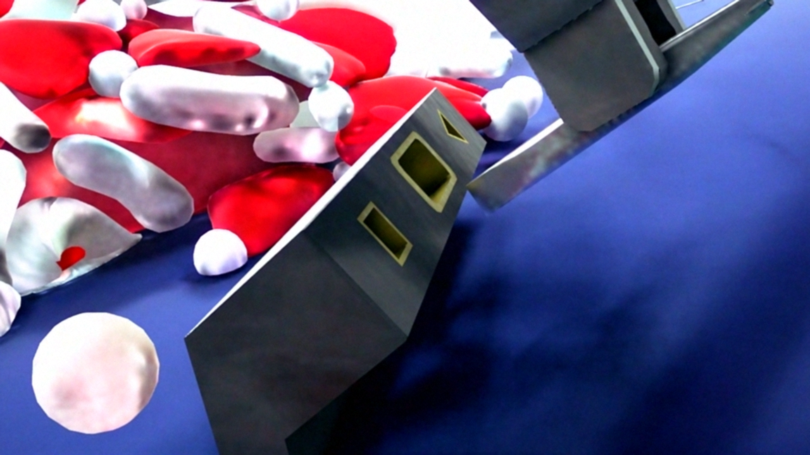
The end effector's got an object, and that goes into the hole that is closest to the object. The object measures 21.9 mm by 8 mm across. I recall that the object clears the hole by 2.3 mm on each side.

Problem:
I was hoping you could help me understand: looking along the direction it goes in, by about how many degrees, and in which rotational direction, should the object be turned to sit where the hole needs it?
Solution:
9.5° counterclockwise
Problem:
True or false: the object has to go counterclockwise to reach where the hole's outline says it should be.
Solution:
True.
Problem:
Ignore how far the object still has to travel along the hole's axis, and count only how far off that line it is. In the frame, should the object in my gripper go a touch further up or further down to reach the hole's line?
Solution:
up
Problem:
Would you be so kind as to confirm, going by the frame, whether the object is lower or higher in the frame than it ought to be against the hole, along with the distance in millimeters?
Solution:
Lower, 12.7 mm
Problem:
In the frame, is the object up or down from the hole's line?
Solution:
It's down from the line in the frame.
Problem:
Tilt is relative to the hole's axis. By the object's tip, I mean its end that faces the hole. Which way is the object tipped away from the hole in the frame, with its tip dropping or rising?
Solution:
rising
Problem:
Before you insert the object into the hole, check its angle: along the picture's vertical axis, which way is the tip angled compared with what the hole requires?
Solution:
Up
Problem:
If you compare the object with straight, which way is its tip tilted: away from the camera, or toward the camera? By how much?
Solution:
Away from the camera, 11.1 degrees
